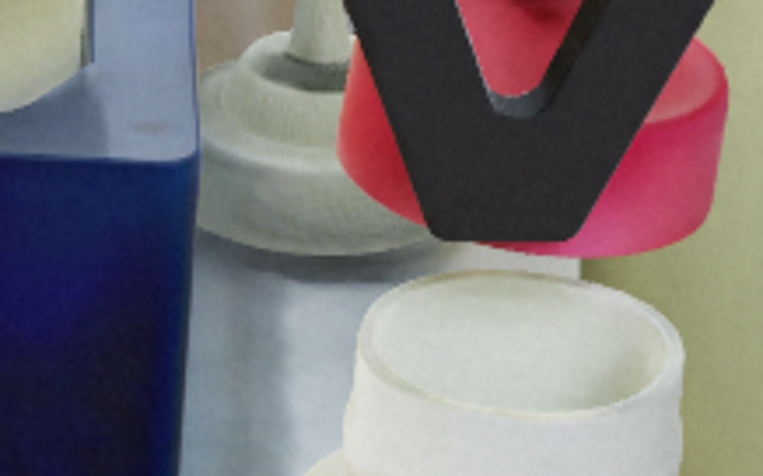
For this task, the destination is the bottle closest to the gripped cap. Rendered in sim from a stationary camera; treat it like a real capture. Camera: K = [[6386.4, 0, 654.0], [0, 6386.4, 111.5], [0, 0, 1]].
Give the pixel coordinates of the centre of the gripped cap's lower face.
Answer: (523, 172)
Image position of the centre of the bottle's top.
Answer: (521, 341)
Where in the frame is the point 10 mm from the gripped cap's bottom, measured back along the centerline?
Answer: (539, 83)
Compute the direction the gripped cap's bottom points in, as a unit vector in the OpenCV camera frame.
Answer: [-0.17, 0.90, 0.40]
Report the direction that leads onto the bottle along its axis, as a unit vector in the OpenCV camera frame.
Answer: [-0.09, 0.90, 0.42]
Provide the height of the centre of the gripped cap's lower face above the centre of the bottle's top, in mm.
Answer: 11.8 mm
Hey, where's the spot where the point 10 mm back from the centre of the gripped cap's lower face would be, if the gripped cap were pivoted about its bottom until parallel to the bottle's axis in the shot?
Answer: (531, 82)
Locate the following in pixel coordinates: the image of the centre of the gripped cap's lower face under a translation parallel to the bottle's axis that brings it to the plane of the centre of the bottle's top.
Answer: (514, 277)
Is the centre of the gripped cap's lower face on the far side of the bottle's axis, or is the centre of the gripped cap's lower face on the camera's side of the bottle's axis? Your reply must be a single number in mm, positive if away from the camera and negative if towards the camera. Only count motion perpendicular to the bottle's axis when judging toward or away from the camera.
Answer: 13.9
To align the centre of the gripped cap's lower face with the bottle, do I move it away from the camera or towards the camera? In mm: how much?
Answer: Towards, 13.9 mm
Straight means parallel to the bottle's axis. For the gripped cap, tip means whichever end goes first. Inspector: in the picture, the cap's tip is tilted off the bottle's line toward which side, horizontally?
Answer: Left
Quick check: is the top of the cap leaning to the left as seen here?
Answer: No.
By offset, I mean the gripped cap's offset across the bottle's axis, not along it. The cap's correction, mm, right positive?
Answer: 1.3 mm
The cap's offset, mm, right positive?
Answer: -1.3 mm
